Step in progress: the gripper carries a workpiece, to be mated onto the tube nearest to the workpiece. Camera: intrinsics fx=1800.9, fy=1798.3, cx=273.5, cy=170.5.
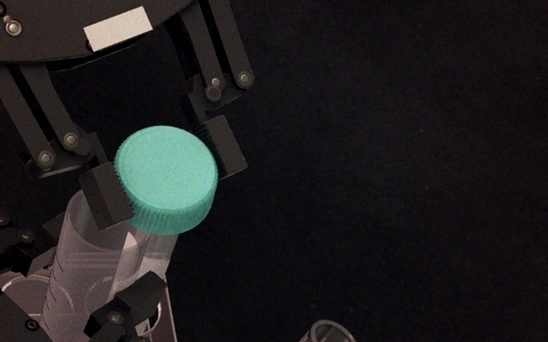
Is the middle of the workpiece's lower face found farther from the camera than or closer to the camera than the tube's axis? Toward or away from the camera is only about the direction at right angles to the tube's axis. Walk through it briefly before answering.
Lower end at [160, 189], tube at [109, 217]
Gap along the axis ≈ 6.0 mm
Pushed straight on, it lands at [157, 201]
Its miss has a component of 28.9 px farther from the camera
Scale that way ≈ 2.37 px/mm
Offset = 28.9 / 2.37 = 12.2 mm
=> Farther
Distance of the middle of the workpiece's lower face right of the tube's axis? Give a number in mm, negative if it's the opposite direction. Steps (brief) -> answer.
Lower end at [160, 189], tube at [109, 217]
Gap along the axis ≈ 6.0 mm
Pushed straight on, it lands at [157, 201]
Its miss has a component of 40.8 px right
Scale that way ≈ 3.11 px/mm
Offset = 40.8 / 3.11 = 13.1 mm
=> 13.1
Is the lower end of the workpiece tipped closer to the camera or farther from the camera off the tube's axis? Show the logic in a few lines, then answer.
If it were straight, the workpiece would be seen about 41° from end-on
It's seen about 32° from end-on
Its tail end leans 41 - 32 = 9° closer to the camera, so its lower end points farther from the camera
=> Farther
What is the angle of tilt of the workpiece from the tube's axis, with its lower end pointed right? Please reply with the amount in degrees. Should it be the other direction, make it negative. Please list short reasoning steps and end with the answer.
Lower end at [160, 189]
10 mm back along its center line: [165, 173]
If it were straight, that would be at [166, 169]
The difference has a component of 0.3 px left
At about 3.15 px/mm, that's 0.3 / 3.15 = 0.1 mm
Its tail end leans asin(0.1 / 10) = 1° that way, so its lower end points right
=> 1
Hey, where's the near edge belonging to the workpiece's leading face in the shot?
[148, 233]
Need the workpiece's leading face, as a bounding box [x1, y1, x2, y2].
[107, 144, 212, 235]
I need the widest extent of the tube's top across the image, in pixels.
88
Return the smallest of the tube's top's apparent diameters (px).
68
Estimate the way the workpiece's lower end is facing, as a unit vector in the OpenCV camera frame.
[-0.20, 0.52, 0.83]
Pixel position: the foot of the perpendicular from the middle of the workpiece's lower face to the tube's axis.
[113, 206]
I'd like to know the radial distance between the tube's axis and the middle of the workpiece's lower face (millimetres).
17.9
